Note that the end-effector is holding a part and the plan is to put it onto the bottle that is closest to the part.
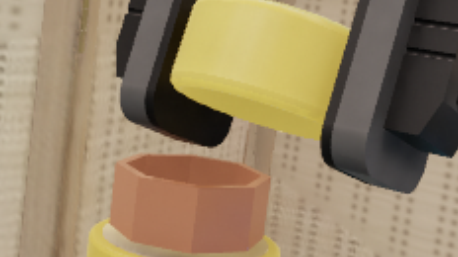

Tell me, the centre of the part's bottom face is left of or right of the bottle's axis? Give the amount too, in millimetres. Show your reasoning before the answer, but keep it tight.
Leading end at (263,115), bottle at (194,169)
Gap along the axis ≈ 10.6 mm
Pushed straight on, it lands at (254,186)
Its miss has a component of 61.6 px right
Scale that way ≈ 6.59 px/mm
Offset = 61.6 / 6.59 = 9.3 mm
=> right, 9.3 mm

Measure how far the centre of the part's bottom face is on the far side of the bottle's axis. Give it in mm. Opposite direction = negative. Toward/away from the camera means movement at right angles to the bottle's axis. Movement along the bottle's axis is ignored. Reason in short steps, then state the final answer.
Leading end at (263,115), bottle at (194,169)
Gap along the axis ≈ 10.6 mm
Pushed straight on, it lands at (254,186)
Its miss has a component of 9.6 px towards the camera
Scale that way ≈ 1.4 px/mm
Offset = 9.6 / 1.4 = 6.9 mm
=> -6.9

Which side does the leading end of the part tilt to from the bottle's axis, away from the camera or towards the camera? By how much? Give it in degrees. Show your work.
If it were straight, the part would be seen about 82° from end-on
It's seen about 97° from end-on
Its top leans 97 - 82 = 15° away from the camera, so its leading end points towards the camera
=> towards, 15°

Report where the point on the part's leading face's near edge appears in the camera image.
(273,104)

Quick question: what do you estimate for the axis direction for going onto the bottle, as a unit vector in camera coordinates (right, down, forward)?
[-0.12, 0.99, 0.11]

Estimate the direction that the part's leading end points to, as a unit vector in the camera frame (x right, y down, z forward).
[-0.30, 0.94, -0.15]

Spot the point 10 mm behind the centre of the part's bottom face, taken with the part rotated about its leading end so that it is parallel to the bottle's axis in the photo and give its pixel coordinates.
(271,48)
